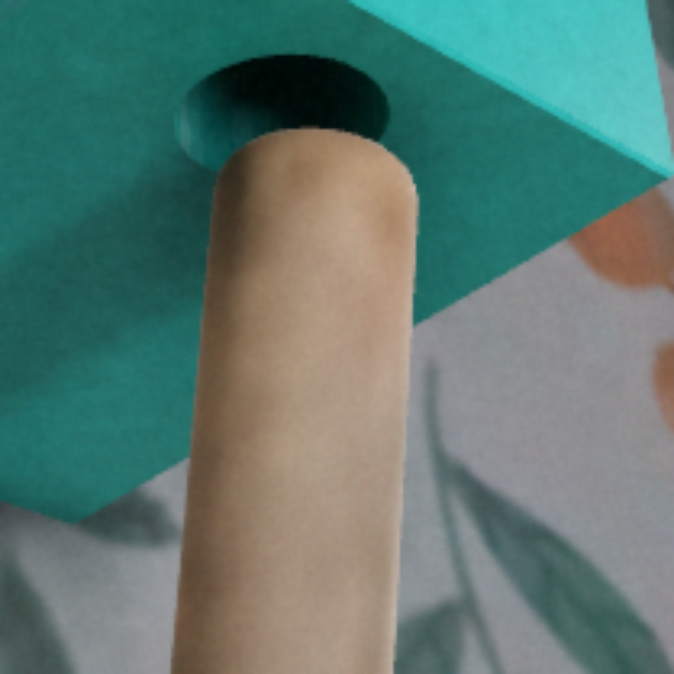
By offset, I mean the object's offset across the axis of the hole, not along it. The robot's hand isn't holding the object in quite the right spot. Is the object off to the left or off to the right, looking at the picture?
It's off to the right.
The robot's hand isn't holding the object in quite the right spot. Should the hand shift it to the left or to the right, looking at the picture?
It should shift it to the left.
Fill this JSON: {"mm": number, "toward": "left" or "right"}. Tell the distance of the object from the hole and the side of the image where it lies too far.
{"mm": 2.7, "toward": "right"}
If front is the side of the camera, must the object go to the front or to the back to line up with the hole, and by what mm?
To the front, 2.5 mm.
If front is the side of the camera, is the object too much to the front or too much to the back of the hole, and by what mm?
Too much to the back, 2.5 mm.
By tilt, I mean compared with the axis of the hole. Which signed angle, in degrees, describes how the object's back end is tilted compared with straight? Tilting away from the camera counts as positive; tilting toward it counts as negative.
+6°
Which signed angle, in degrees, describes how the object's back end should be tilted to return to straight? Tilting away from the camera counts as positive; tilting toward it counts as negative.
-6°
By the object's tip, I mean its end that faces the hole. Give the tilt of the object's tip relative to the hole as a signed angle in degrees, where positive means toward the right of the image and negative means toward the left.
+8°
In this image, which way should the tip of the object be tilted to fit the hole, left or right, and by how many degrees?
Left, 8 degrees
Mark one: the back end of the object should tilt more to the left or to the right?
right
